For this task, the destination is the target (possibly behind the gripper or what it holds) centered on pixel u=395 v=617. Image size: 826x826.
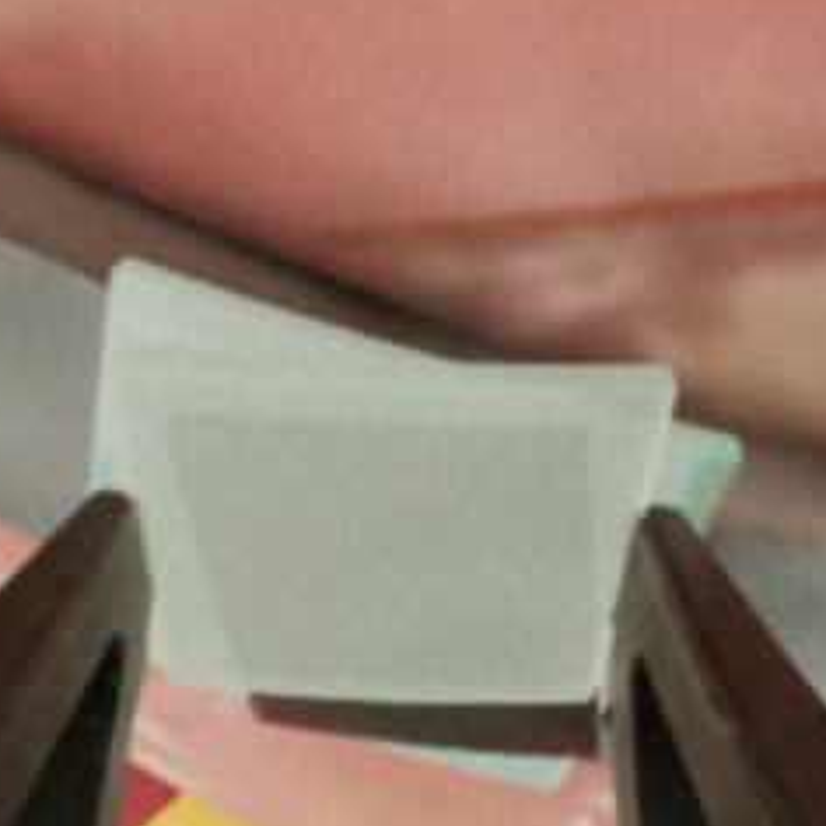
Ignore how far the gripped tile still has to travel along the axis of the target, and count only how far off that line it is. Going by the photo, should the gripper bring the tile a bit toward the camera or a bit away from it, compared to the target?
A bit away from the camera, 19 mm.

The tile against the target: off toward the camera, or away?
toward the camera

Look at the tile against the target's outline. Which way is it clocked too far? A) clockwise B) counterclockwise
A

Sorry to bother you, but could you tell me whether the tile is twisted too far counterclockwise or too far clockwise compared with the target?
Clockwise

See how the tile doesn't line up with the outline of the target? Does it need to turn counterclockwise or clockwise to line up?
counterclockwise

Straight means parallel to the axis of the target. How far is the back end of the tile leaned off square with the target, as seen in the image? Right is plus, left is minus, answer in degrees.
13.0°

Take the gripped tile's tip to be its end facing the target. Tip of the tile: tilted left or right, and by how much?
Left by 13.0°

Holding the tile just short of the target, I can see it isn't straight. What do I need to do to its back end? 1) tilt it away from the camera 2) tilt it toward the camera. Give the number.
2
